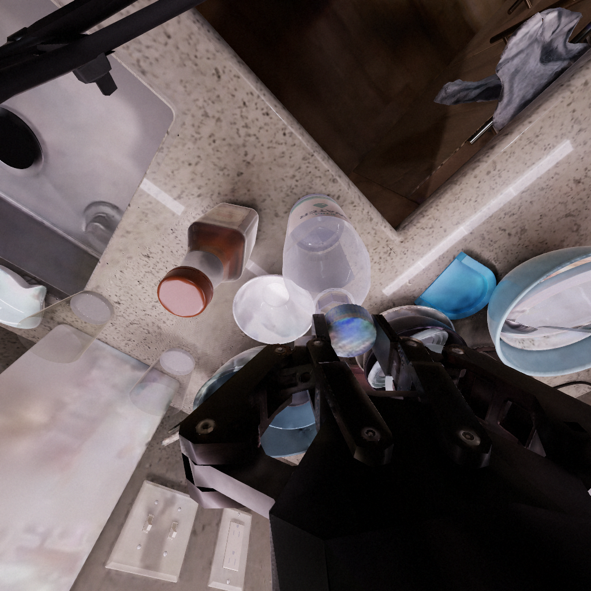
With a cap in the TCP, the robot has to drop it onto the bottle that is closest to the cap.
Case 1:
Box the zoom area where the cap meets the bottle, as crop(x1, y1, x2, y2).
crop(270, 260, 390, 380)
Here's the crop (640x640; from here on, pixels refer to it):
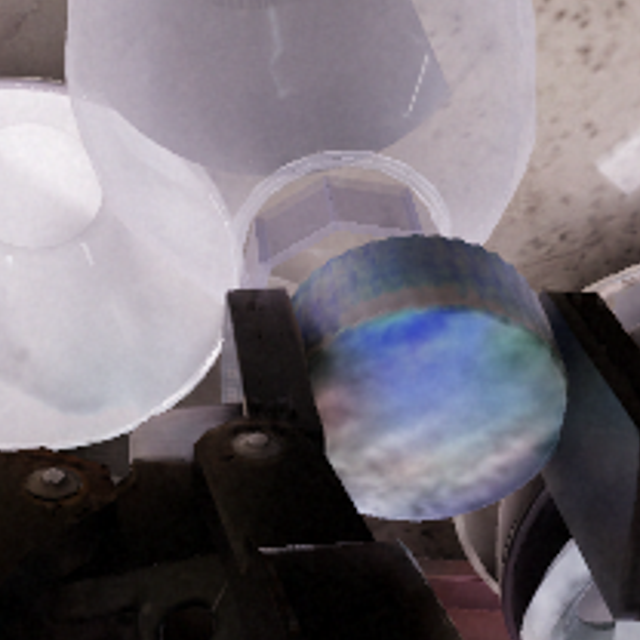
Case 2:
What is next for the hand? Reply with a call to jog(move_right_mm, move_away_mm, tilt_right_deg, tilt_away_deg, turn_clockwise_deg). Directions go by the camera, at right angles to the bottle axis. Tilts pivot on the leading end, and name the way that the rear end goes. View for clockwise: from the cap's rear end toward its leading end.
jog(-5.4, -3.7, 0, -1, 0)
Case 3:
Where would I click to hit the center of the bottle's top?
(353, 313)
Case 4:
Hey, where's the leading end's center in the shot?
(407, 344)
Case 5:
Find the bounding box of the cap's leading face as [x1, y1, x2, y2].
[272, 233, 544, 445]
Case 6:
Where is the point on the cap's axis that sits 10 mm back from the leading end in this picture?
(420, 397)
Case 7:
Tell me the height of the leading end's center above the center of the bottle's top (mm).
3.6 mm
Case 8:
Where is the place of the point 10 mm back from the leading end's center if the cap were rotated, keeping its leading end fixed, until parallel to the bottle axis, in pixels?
(421, 396)
